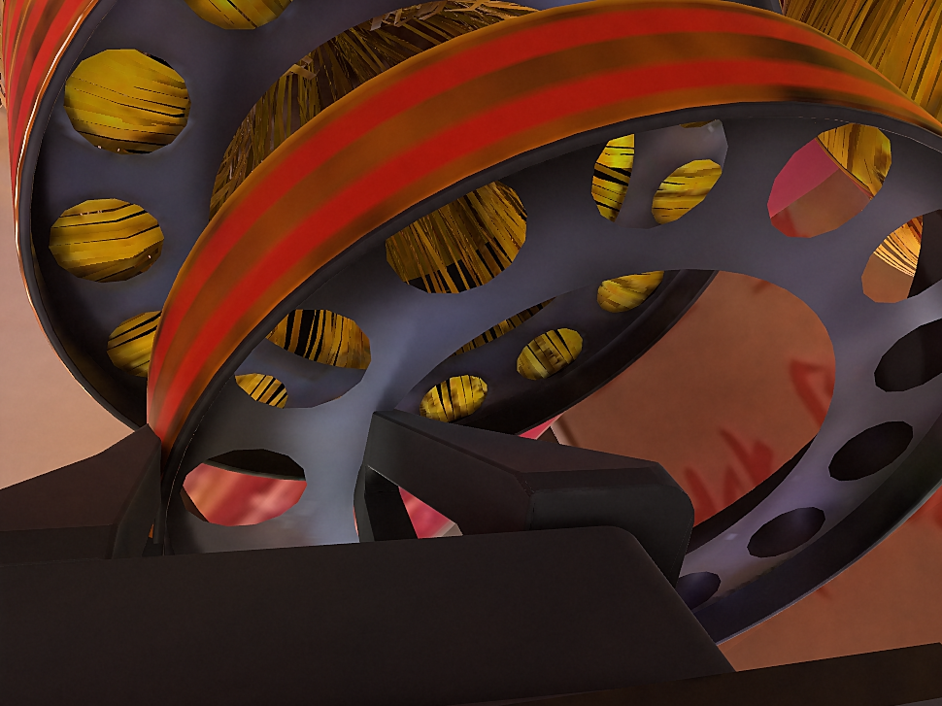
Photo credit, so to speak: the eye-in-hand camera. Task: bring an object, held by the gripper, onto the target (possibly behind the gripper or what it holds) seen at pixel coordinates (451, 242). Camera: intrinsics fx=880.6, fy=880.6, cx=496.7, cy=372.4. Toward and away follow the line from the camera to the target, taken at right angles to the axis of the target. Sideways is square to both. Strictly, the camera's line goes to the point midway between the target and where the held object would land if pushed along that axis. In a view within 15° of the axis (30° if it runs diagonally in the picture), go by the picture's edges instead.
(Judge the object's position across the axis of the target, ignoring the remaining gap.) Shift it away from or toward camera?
Toward

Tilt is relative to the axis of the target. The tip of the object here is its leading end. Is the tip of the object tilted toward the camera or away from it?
away

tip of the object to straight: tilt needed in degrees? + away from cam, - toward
-6°

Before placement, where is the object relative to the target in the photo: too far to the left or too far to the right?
It's too far to the right.

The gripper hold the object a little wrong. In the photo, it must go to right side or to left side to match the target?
Left side

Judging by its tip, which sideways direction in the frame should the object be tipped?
Left
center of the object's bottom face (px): (566, 387)
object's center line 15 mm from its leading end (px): (590, 440)
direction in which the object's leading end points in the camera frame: [-0.27, -0.70, 0.67]
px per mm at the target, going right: 4.6
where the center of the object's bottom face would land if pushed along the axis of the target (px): (507, 285)
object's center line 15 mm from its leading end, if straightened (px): (596, 441)
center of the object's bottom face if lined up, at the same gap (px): (509, 349)
